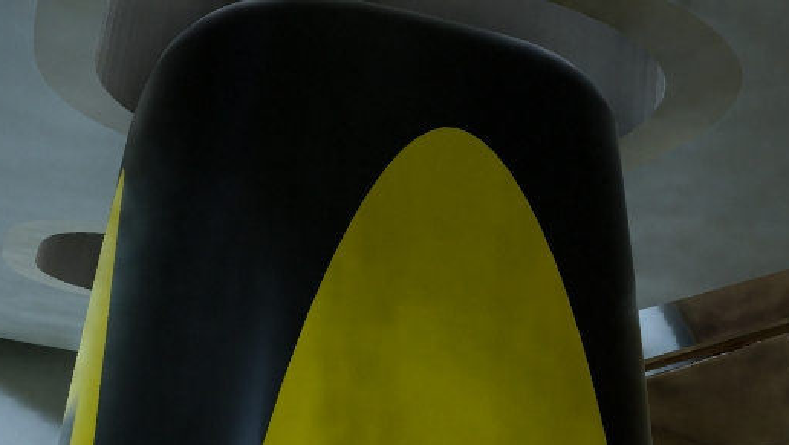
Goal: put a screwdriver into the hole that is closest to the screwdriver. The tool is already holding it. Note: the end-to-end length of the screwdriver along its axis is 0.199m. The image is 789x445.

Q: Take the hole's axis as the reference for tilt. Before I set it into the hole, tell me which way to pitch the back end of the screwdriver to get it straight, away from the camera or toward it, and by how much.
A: Away from the camera by 2°

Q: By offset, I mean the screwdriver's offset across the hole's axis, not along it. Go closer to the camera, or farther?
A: Farther.

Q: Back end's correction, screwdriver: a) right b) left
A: b

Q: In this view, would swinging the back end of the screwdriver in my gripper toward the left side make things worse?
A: No

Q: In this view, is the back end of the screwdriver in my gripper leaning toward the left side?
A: No
